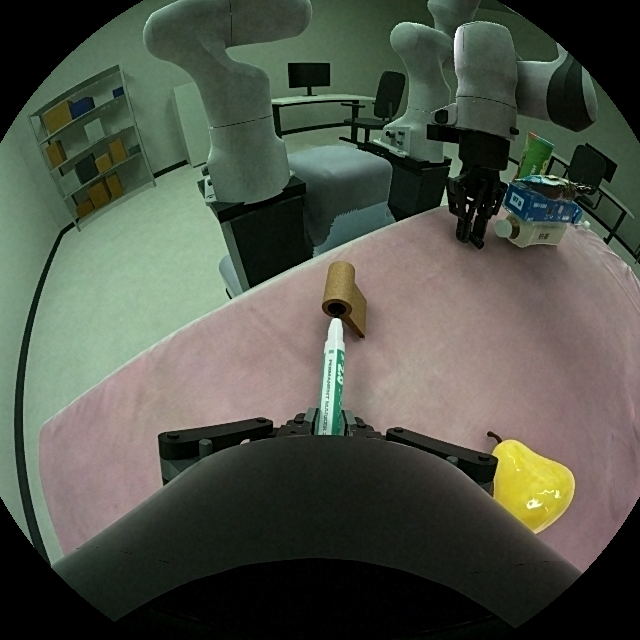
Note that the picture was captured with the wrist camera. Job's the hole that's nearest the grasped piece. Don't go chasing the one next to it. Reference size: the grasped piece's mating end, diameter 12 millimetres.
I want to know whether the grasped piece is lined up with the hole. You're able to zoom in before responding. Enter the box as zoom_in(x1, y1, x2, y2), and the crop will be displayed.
zoom_in(260, 280, 360, 380)
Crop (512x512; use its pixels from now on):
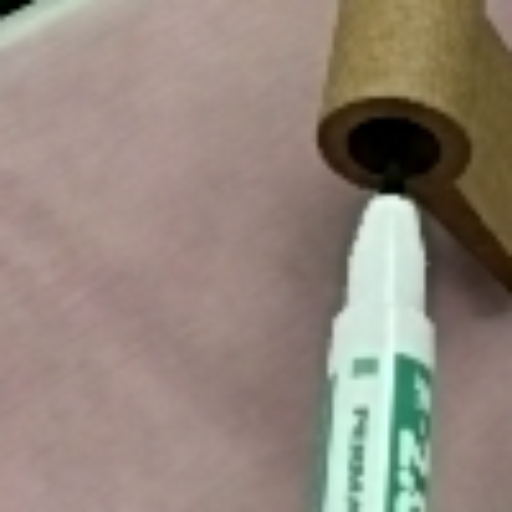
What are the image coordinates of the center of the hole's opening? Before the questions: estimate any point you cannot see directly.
(393, 148)
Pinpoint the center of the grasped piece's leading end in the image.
(393, 165)
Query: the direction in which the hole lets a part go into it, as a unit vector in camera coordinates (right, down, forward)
[0.14, -0.80, 0.58]
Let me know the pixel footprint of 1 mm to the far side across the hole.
3.7
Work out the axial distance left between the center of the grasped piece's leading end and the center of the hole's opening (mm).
2 mm
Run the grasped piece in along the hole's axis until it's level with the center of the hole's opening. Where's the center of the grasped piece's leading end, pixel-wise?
(395, 154)
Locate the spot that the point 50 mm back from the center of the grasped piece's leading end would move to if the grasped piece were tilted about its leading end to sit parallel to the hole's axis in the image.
(356, 437)
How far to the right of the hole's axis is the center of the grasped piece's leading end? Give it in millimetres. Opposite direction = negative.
0
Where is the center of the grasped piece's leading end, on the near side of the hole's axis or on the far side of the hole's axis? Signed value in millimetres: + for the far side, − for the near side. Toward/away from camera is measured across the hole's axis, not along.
2
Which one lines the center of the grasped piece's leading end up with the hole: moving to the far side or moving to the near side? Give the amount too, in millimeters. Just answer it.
Near side, 2 mm
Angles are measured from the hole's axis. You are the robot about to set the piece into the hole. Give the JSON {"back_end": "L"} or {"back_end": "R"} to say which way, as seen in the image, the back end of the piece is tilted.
{"back_end": "R"}
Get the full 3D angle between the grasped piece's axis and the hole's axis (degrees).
3°
